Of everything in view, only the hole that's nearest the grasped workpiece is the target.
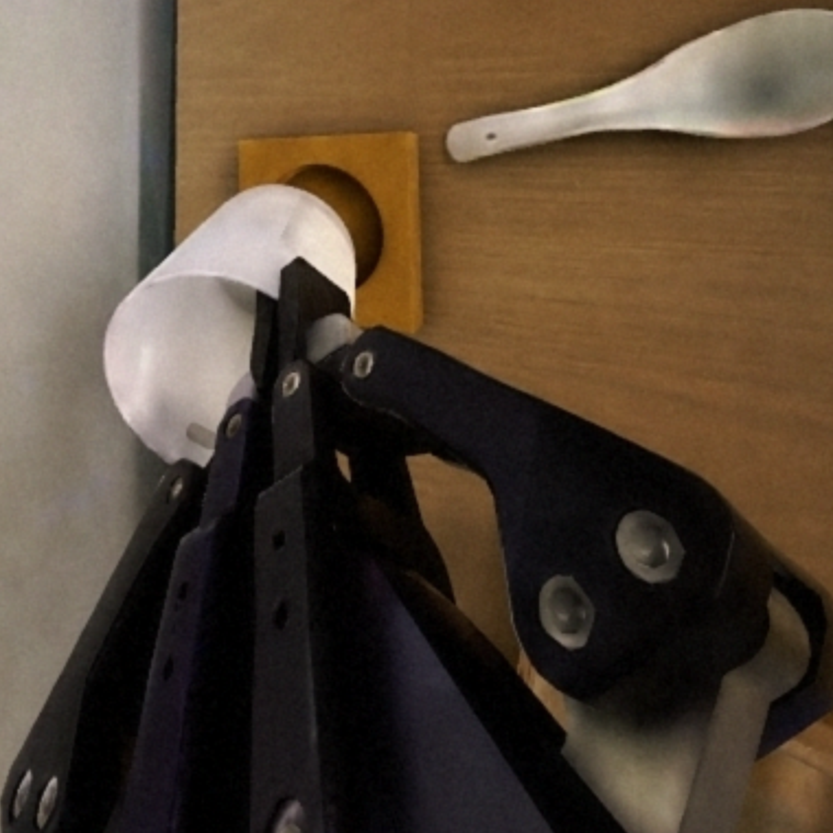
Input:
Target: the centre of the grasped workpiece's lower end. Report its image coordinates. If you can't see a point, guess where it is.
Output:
(280, 253)
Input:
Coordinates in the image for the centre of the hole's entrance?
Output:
(317, 230)
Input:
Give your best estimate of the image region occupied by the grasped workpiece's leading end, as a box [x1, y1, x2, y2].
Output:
[211, 184, 354, 317]
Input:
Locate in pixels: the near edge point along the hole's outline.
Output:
(380, 211)
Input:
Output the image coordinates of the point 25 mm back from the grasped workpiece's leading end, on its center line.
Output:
(267, 281)
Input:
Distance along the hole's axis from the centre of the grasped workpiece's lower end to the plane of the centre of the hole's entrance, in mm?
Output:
Can't tell exactly from this far: roughly 34 to 62 mm. A closer look would settle it.
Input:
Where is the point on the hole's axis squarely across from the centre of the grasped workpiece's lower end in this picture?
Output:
(282, 239)
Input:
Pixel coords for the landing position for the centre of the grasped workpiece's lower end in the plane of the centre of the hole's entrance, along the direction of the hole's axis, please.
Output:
(316, 242)
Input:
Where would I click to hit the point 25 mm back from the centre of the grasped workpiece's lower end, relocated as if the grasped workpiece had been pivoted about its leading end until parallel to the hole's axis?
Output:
(252, 262)
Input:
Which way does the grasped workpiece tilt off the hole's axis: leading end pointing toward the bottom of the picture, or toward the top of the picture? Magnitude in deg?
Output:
up, 21°
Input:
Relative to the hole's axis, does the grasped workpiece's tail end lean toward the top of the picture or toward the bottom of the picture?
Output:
down
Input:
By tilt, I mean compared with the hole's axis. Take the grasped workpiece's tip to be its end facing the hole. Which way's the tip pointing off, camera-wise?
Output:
Away from the camera.
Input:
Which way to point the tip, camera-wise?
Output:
Toward the camera.
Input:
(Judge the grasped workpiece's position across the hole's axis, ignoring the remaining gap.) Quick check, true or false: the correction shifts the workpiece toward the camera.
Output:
True
